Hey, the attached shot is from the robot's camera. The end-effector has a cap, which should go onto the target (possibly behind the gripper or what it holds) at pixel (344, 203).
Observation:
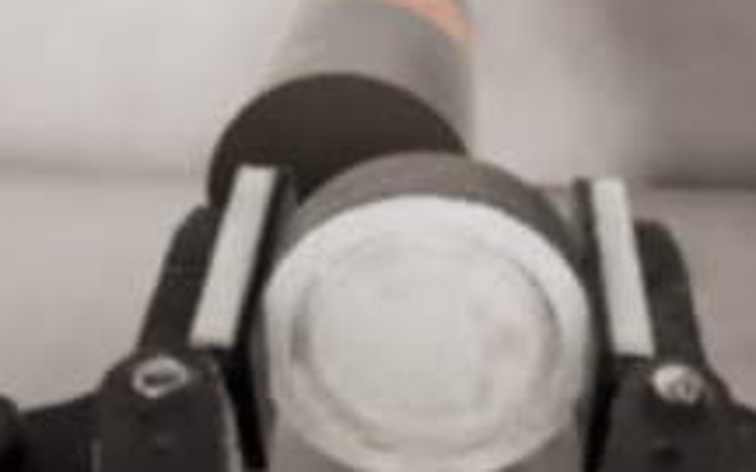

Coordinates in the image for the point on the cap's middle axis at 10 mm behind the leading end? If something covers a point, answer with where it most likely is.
[427, 338]
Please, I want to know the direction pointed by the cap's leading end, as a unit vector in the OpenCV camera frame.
[-0.05, -0.48, 0.87]
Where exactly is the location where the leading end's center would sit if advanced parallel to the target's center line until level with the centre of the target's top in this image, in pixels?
[436, 209]
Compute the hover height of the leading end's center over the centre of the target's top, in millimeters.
27.8 mm
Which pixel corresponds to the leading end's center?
[430, 296]
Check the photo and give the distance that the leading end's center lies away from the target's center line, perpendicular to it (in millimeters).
13.7 mm
